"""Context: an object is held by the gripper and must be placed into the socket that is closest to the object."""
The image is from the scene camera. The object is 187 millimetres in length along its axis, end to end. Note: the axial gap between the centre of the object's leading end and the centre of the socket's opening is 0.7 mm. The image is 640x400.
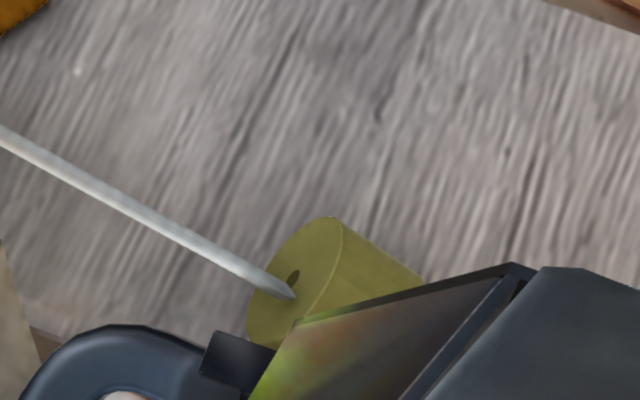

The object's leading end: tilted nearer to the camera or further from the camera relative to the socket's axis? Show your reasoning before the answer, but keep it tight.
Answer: Leading end at [294, 298]
50 mm back along its center line: [134, 209]
If it were straight, that would be at [145, 201]
The difference has a component of 6.7 px further from the camera
At about 1.19 px/mm, that's 6.7 / 1.19 = 5.6 mm
Its rear end leans asin(5.6 / 50) = 6° that way, so its leading end points nearer to the camera
Final answer: Nearer
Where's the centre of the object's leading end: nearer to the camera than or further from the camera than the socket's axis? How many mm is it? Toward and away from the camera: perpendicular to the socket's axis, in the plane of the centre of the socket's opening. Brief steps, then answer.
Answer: Leading end at [294, 298], socket at [292, 279]
Gap along the axis ≈ 0.7 mm
Pushed straight in, it lands at [296, 299]
Its miss has a component of 14.7 px nearer to the camera
Scale that way ≈ 1.48 px/mm
Offset = 14.7 / 1.48 = 9.9 mm
Final answer: Nearer, 9.9 mm
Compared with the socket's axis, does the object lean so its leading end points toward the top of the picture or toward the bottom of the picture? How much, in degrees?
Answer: Up, 4 degrees
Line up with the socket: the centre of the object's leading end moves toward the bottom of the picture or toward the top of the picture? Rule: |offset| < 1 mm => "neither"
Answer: Up
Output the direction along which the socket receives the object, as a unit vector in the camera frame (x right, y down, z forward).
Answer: [0.76, 0.52, 0.39]
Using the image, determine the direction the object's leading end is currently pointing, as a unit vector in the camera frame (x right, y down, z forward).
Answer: [0.83, 0.48, 0.28]
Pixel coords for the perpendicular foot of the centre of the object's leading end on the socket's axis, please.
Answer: [290, 278]
